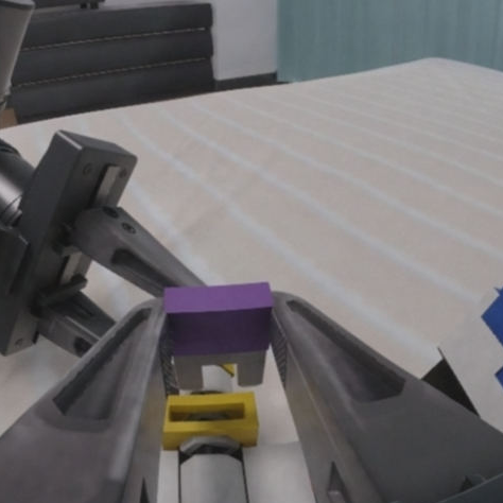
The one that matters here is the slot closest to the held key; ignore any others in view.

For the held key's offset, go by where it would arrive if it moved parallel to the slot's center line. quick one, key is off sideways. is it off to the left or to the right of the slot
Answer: to the right
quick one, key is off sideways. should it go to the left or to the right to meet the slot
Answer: to the left
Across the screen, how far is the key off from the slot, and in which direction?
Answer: 4.6 mm to the right
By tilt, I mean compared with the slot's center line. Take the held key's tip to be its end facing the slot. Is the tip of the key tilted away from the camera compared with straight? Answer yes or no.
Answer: yes
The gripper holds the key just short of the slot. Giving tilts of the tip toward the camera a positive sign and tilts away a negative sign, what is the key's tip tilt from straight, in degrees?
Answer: -4°
